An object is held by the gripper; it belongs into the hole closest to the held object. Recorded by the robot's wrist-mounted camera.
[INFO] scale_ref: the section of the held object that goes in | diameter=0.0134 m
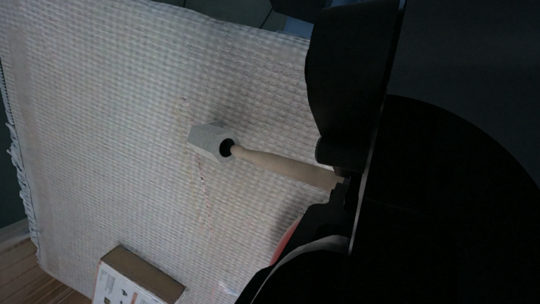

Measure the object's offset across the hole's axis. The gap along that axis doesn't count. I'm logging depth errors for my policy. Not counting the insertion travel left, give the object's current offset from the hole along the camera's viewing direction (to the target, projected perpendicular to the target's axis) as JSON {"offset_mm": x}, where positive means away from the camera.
{"offset_mm": 5.5}
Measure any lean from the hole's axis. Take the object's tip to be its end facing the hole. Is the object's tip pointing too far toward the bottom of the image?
Yes
